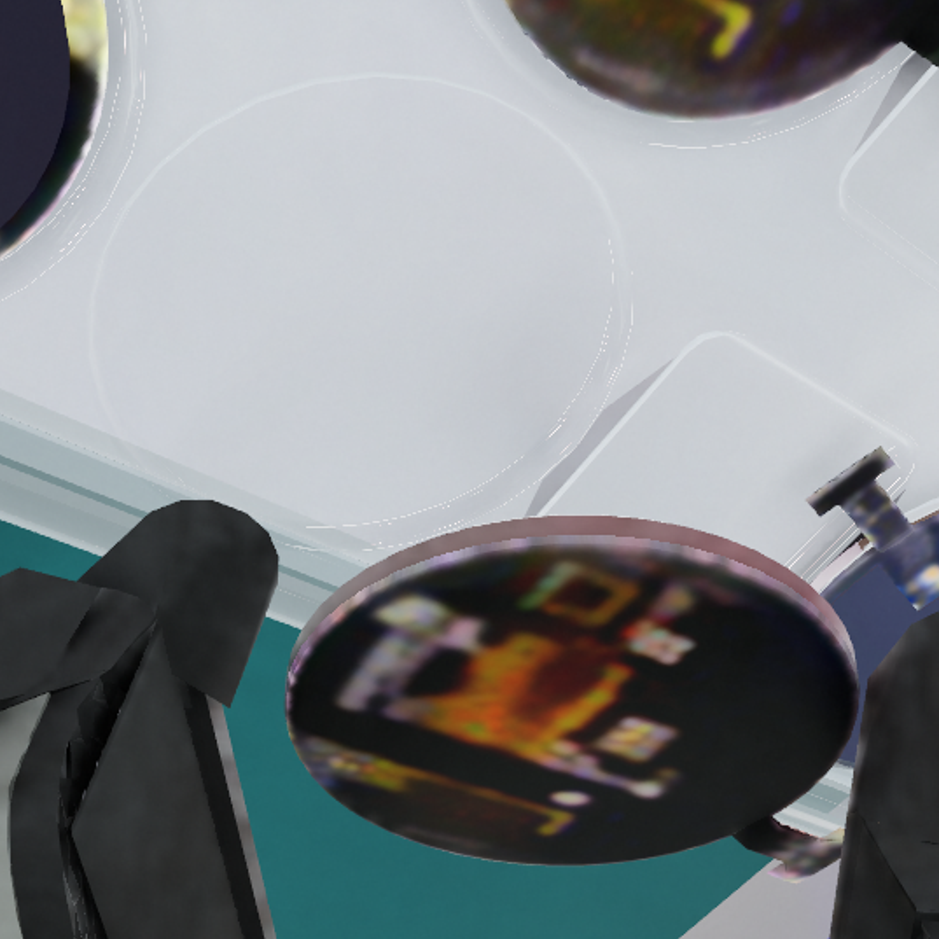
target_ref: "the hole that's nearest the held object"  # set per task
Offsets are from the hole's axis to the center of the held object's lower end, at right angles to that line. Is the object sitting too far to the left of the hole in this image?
No

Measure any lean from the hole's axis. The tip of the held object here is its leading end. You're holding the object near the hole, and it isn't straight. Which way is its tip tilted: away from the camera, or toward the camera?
toward

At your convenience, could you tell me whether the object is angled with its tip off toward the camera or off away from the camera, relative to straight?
Toward

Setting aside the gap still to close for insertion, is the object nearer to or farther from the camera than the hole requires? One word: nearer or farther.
farther

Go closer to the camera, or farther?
Closer.

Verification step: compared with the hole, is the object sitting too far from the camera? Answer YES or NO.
YES

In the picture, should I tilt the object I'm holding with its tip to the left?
Yes

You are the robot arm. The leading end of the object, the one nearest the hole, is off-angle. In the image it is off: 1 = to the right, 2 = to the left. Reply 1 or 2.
1

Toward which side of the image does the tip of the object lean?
Right
